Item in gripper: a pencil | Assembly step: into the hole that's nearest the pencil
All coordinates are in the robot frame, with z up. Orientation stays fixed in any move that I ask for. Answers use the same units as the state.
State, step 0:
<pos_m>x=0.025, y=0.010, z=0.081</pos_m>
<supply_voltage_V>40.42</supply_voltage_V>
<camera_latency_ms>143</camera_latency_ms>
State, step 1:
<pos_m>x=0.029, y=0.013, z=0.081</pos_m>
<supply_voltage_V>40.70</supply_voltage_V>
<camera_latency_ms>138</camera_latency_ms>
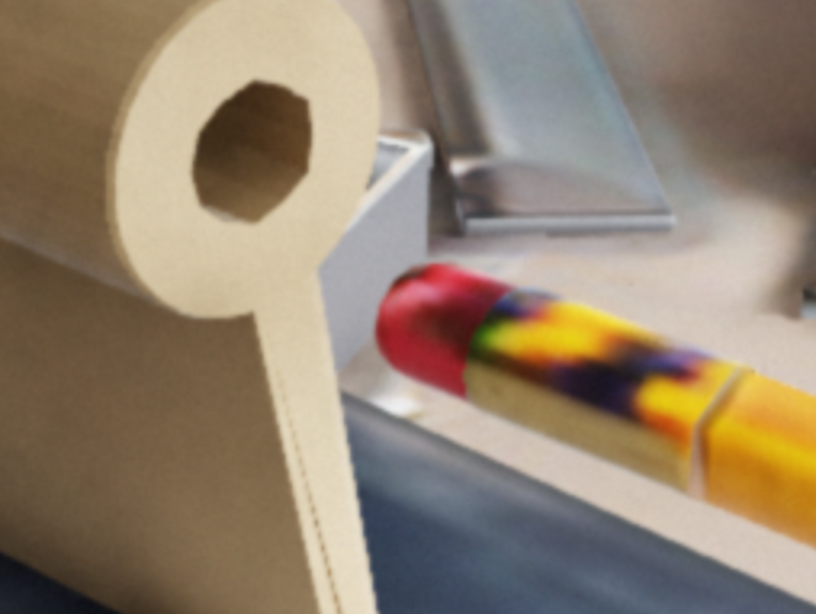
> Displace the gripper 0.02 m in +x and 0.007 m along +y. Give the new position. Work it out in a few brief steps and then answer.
Now at x=0.029, y=0.013, z=0.081
Move by x=0.020, y=0.007, z=0.000
x: 0.029 + 0.020 = 0.049
y: 0.013 + 0.007 = 0.020
z: 0.081 + 0.000 = 0.081
Answer: x=0.049, y=0.020, z=0.081

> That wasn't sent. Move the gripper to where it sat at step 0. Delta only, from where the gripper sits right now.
x=-0.004, y=-0.003, z=0.000

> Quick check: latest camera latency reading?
138 ms
